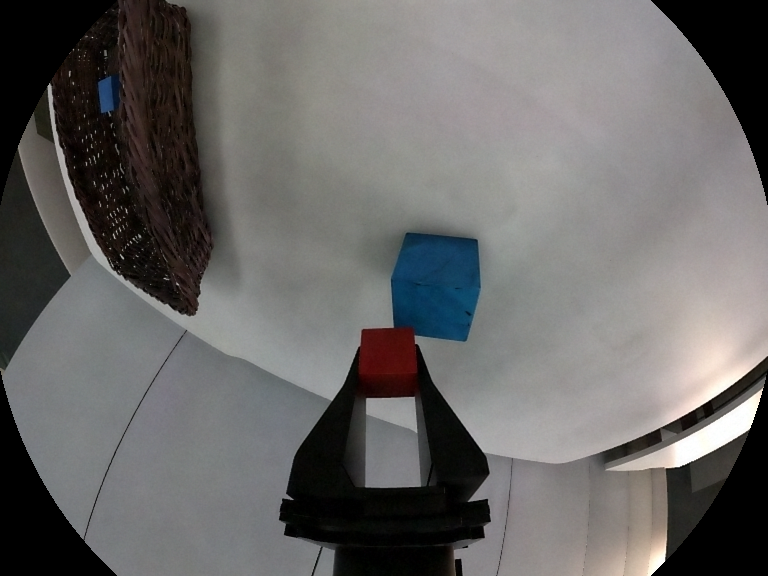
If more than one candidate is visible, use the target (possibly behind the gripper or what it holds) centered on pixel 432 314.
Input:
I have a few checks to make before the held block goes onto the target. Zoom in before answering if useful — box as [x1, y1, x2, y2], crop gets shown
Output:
[250, 230, 490, 470]
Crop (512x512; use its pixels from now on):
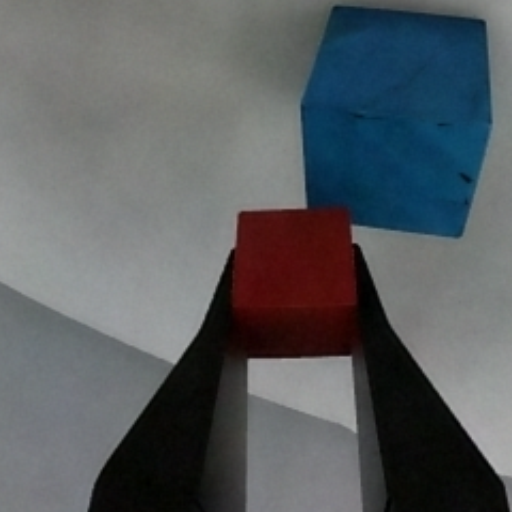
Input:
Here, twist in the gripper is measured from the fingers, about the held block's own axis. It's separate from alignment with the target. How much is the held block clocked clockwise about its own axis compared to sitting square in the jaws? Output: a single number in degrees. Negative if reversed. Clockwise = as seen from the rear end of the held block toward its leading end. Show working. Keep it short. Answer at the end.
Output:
Across its leading end, its midline runs from (244, 242) to (348, 238)
Square in the fingers, that would run from (244, 243) to (348, 238)
So it's rolled about 0°
Answer: 0
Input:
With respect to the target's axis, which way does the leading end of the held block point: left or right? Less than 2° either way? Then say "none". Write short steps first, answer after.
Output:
Leading end at (295, 241)
20 mm back along its center line: (297, 304)
If it were straight, that would be at (278, 303)
The difference has a component of 18.6 px right
At about 3.94 px/mm, that's 18.6 / 3.94 = 4.7 mm
Its rear end leans asin(4.7 / 20) = 14° that way, so its leading end points left
Answer: left
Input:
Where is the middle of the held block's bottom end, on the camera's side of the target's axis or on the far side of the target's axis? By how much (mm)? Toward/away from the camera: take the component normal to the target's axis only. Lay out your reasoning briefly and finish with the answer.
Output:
Leading end at (295, 241), target at (389, 179)
Gap along the axis ≈ 19.5 mm
Pushed straight on, it lands at (310, 187)
Its miss has a component of 24.7 px away from the camera
Scale that way ≈ 2.24 px/mm
Offset = 24.7 / 2.24 = 11.0 mm
Answer: far side, 11.0 mm
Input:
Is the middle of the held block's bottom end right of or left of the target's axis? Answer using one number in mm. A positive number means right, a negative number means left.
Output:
-21.6
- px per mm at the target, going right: 3.6
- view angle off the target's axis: 49°
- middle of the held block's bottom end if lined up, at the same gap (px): (380, 235)
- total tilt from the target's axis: 14°
